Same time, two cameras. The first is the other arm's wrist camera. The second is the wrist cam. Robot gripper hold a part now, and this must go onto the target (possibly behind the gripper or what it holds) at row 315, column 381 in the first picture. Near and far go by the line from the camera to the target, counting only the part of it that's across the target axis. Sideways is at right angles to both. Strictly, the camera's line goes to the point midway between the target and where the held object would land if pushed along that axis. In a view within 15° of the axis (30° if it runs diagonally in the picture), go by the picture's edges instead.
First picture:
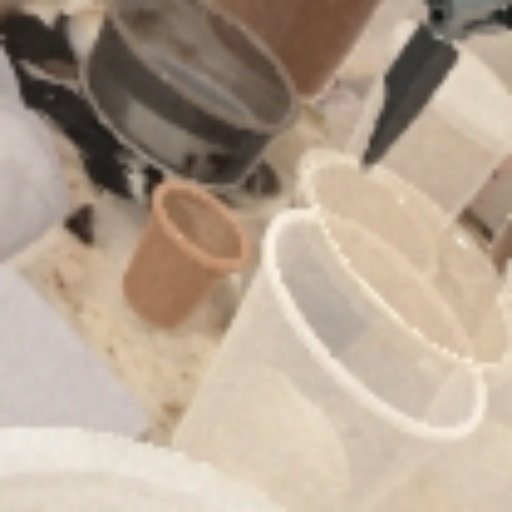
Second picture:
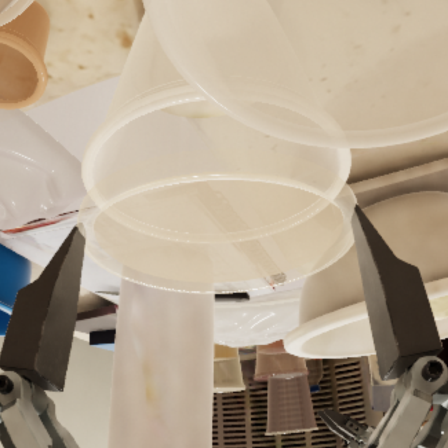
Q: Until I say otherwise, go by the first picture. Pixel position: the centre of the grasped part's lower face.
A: (408, 274)
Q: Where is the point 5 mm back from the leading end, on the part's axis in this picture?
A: (415, 263)
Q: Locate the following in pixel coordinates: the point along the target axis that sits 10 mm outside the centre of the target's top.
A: (395, 295)
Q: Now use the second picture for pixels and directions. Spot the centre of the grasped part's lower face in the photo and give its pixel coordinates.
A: (218, 232)
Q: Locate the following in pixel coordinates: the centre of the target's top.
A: (217, 187)
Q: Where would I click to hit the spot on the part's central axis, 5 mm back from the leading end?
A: (219, 244)
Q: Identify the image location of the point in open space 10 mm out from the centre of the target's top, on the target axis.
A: (218, 208)
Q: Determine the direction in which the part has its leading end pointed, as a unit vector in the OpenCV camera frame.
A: [-0.01, -0.78, 0.63]
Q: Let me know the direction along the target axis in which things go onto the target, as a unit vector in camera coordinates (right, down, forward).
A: [-0.02, -0.78, 0.63]
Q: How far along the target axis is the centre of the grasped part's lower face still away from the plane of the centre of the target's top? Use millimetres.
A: 20.0 mm
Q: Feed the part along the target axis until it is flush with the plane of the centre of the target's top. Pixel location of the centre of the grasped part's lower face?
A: (216, 189)
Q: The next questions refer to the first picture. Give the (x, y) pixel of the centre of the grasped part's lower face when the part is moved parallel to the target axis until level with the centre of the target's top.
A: (379, 314)
